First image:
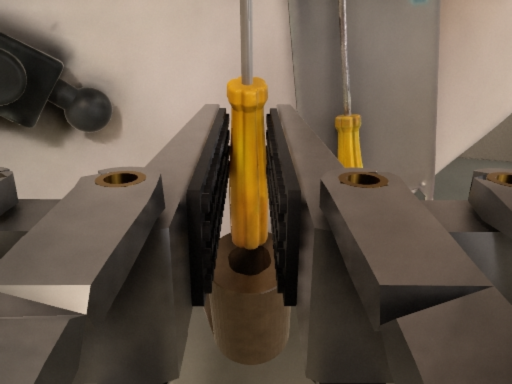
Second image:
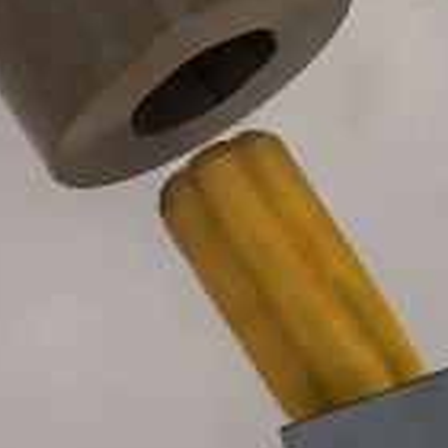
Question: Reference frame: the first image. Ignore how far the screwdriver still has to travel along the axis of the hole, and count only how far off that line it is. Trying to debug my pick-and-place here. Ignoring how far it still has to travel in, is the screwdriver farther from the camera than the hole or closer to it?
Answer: Farther
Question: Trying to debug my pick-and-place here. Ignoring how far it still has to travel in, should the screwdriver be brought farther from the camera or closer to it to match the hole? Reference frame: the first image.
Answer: Closer
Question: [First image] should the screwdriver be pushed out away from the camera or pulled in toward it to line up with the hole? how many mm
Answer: pulled in toward the camera, 3.5 mm
